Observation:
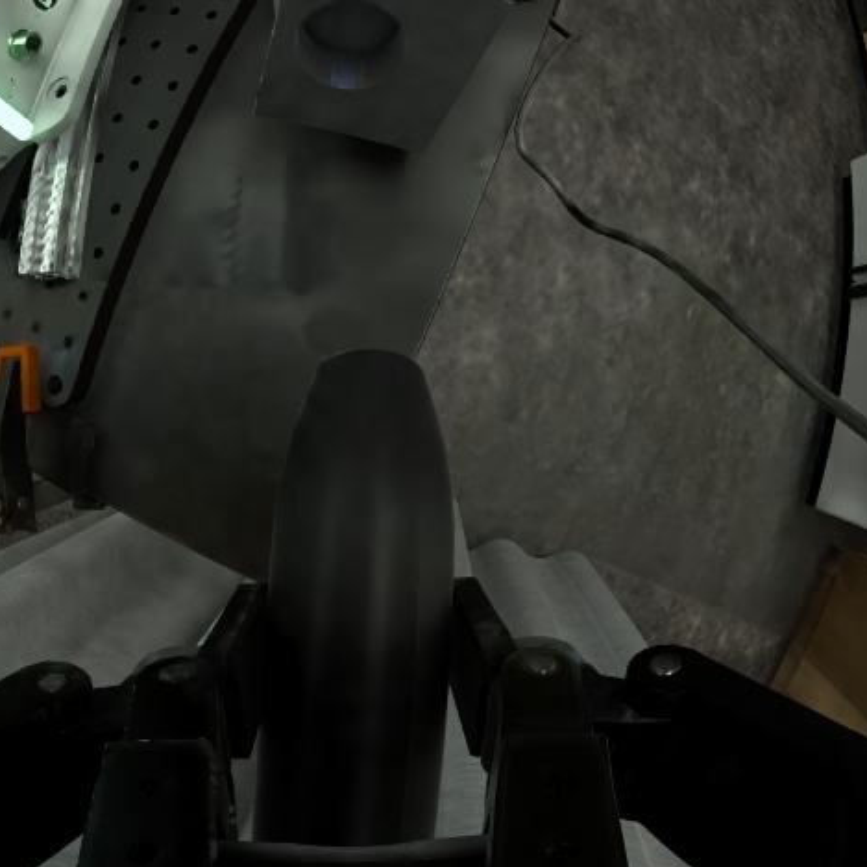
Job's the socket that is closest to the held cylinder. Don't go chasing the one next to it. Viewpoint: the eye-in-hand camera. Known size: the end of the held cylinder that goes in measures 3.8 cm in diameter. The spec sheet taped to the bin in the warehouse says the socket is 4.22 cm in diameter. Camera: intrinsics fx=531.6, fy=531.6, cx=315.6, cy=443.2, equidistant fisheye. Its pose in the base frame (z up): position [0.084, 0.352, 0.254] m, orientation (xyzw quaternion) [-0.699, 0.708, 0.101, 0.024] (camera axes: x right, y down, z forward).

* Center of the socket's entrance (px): (350, 46)
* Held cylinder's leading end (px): (369, 369)
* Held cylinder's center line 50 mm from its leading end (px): (360, 588)
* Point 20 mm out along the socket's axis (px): (349, 73)
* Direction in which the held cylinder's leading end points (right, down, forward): [0.06, -0.96, 0.29]
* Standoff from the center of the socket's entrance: 134.8 mm
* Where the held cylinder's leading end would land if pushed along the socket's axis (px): (367, 57)

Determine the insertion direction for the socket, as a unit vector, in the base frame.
[0.91, 0.00, -0.40]

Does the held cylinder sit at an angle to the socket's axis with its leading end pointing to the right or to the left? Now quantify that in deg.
Right, 1 degree

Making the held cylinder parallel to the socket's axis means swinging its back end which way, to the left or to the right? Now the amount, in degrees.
Right, 1 degree

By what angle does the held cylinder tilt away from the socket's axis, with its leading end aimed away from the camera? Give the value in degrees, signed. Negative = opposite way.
0

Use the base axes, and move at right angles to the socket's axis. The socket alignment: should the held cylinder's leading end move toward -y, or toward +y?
+y

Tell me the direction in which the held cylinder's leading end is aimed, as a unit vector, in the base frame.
[0.92, -0.01, -0.40]

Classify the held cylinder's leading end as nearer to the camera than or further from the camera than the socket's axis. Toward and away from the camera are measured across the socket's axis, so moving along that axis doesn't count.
Further

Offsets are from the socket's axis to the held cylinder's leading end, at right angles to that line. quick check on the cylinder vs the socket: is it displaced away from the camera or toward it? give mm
away from the camera, 4.8 mm
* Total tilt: 1 degree
